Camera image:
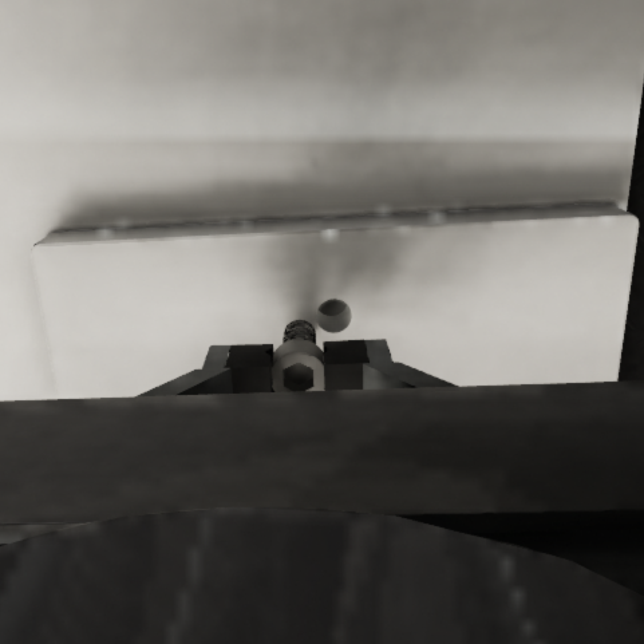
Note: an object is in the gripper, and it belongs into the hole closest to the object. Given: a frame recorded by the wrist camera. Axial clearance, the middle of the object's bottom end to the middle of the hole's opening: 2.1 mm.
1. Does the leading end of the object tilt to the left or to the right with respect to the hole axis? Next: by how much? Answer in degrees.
1° right

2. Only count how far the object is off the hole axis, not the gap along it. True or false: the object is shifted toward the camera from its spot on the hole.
False

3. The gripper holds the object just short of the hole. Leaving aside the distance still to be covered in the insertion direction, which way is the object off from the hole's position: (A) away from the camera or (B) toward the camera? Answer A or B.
A

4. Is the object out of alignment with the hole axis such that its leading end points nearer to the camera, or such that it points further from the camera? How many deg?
0°
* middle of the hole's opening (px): (334, 316)
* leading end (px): (299, 334)
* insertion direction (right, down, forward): [0.02, -0.38, 0.92]
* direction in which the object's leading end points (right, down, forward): [0.04, -0.39, 0.92]
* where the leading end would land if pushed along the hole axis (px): (299, 331)
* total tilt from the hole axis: 1°
